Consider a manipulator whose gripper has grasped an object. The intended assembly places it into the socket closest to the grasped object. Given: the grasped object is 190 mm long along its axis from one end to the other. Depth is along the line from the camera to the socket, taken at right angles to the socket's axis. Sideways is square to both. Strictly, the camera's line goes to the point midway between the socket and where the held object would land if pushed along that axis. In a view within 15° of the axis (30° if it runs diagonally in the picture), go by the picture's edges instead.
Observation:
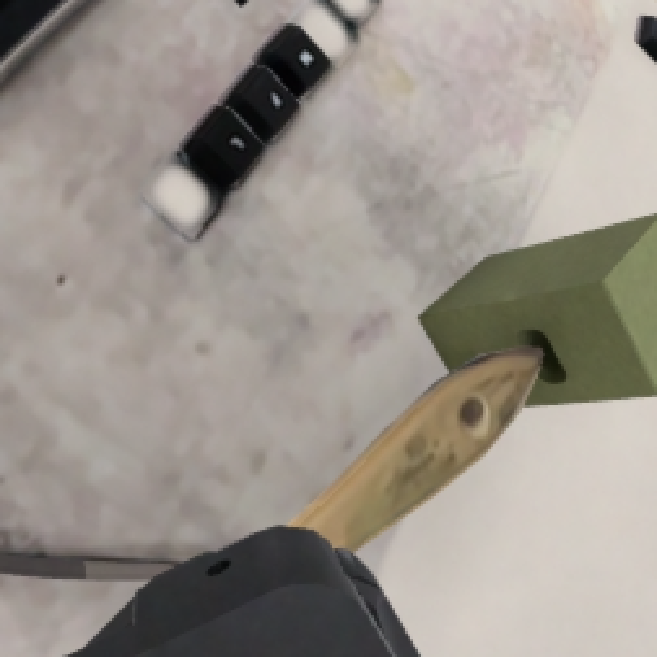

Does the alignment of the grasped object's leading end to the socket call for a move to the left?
no

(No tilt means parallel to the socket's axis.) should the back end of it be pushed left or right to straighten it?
right

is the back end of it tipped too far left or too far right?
left

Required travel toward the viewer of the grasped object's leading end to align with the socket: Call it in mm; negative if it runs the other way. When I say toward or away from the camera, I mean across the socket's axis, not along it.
-2.9

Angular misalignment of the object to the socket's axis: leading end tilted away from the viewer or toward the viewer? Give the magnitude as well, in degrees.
away, 3°

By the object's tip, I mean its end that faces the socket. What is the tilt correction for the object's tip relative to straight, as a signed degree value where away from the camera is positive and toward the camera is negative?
-3°
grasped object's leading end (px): (537, 351)
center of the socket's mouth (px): (541, 356)
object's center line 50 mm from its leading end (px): (422, 455)
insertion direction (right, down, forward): [0.62, -0.48, 0.62]
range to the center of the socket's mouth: 24.9 cm
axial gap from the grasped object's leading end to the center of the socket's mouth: 2.1 mm
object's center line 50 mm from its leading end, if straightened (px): (426, 467)
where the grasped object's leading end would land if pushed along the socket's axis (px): (541, 346)
